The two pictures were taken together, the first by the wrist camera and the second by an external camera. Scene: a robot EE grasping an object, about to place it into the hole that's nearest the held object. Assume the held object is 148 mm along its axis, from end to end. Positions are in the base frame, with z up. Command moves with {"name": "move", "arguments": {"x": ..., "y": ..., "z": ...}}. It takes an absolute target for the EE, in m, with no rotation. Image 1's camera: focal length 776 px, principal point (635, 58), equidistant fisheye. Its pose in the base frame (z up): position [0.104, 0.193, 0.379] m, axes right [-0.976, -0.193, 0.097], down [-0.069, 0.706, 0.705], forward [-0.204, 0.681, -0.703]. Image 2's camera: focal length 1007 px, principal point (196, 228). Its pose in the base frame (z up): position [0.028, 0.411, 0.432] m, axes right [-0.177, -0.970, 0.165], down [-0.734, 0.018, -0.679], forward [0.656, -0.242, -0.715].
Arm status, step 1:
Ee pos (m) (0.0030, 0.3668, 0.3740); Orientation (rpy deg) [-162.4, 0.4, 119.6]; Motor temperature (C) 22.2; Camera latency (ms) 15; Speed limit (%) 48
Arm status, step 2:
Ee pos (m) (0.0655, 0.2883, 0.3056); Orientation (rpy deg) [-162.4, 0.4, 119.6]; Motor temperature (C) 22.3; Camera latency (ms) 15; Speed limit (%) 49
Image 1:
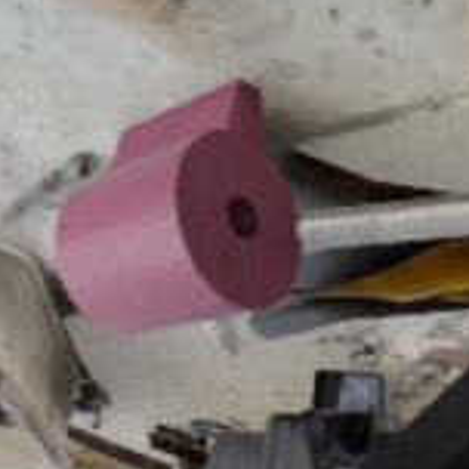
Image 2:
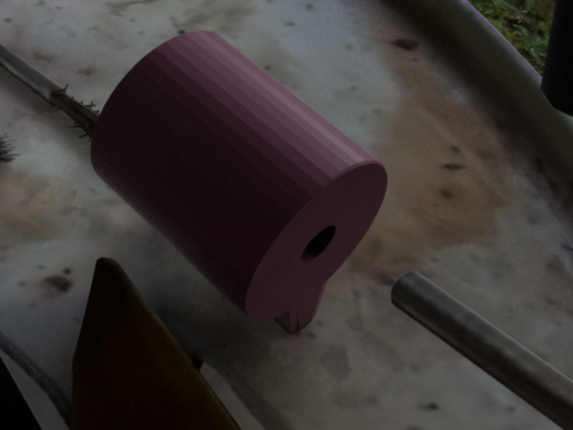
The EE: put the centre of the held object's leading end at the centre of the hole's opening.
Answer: {"name": "move", "arguments": {"x": 0.0826, "y": 0.2978, "z": 0.2980}}
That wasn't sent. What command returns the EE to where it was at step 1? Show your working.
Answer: Now at (0.0655, 0.2883, 0.3056)
Move by (-0.0625, 0.0785, 0.0684)
x: 0.0655 - 0.0625 = 0.0030
y: 0.2883 + 0.0785 = 0.3668
z: 0.3056 + 0.0684 = 0.3740
So: {"name": "move", "arguments": {"x": 0.0030, "y": 0.3668, "z": 0.3740}}
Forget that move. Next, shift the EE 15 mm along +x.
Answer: {"name": "move", "arguments": {"x": 0.0805, "y": 0.2883, "z": 0.3056}}
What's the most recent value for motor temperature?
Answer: 22.3 C
